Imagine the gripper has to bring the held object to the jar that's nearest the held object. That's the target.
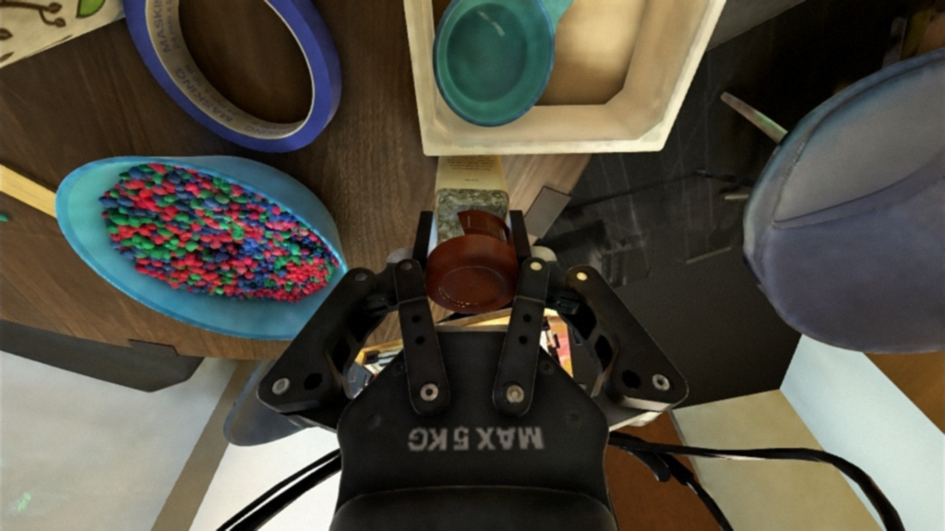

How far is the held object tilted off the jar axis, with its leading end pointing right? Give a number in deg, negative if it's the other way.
1
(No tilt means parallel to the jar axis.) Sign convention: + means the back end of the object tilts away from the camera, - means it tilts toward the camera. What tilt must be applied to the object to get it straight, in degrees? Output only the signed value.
-3
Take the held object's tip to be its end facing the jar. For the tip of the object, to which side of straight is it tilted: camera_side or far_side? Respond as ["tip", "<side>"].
["tip", "camera_side"]
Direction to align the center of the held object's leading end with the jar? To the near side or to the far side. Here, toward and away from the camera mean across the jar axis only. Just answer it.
far side
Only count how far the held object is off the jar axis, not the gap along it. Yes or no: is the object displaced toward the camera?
Yes
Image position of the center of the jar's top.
[472, 255]
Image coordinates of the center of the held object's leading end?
[472, 268]
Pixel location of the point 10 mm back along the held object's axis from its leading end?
[472, 284]
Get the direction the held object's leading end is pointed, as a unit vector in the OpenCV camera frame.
[-0.01, -0.74, 0.67]
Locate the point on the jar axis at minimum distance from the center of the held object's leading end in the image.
[472, 274]
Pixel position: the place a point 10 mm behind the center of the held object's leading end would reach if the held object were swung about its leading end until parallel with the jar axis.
[472, 283]
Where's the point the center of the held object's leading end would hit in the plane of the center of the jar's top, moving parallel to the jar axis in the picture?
[471, 249]
